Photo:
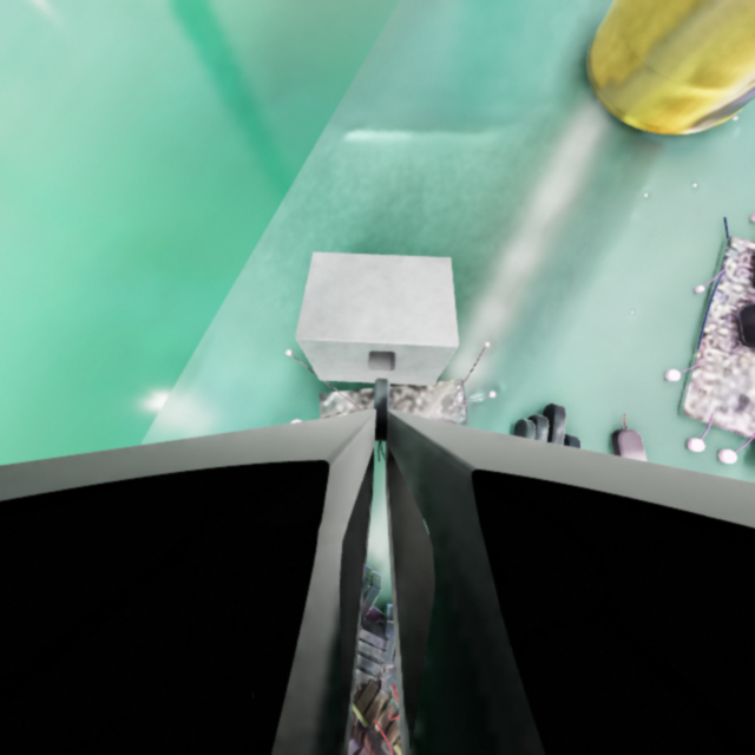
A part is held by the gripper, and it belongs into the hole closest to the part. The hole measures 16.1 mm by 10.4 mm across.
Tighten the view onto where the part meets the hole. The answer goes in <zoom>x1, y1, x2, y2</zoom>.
<zoom>290, 290, 480, 480</zoom>
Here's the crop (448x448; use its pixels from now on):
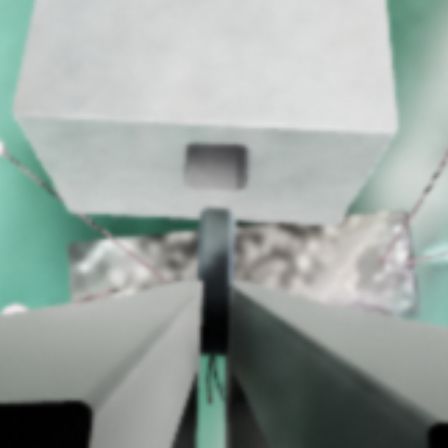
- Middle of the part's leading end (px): (217, 207)
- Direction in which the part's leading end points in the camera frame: [0.03, -0.99, 0.10]
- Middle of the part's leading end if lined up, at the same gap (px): (213, 212)

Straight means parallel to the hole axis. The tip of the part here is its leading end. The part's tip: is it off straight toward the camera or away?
Toward, by 17°.
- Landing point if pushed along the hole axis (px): (219, 163)
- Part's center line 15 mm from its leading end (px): (214, 309)

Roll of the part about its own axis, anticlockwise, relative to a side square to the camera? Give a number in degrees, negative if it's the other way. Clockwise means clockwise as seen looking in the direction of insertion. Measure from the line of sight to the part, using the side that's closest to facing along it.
-1
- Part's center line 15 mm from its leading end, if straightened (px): (212, 306)
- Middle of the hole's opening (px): (216, 168)
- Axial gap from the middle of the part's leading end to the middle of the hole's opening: 0.7 cm
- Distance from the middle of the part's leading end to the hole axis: 0.2 cm
